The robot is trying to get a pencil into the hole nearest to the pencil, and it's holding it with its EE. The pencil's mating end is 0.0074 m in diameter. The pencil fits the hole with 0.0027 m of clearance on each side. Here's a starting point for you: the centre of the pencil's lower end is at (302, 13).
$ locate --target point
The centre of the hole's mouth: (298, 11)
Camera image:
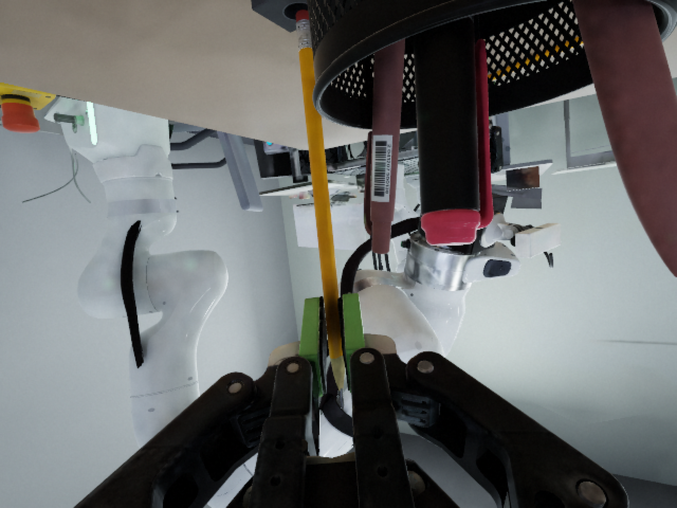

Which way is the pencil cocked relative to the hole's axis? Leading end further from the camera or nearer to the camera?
further

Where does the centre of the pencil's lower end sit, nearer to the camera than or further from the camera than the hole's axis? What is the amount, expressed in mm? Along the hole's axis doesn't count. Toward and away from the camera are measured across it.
0.8 mm nearer

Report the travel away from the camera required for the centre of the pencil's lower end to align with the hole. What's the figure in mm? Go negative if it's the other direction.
0.8

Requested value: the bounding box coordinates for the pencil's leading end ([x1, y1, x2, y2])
[295, 8, 310, 18]

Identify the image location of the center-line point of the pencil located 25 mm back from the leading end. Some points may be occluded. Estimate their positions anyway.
(308, 70)

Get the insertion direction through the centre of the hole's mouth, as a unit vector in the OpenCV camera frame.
[-0.11, -0.99, -0.12]

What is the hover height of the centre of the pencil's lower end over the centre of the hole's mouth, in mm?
1.5

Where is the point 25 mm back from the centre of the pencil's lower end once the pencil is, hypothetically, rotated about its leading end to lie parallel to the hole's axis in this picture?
(309, 72)

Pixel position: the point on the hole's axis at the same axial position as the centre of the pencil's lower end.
(298, 15)

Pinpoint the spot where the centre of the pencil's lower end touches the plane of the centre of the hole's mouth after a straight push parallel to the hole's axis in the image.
(302, 10)
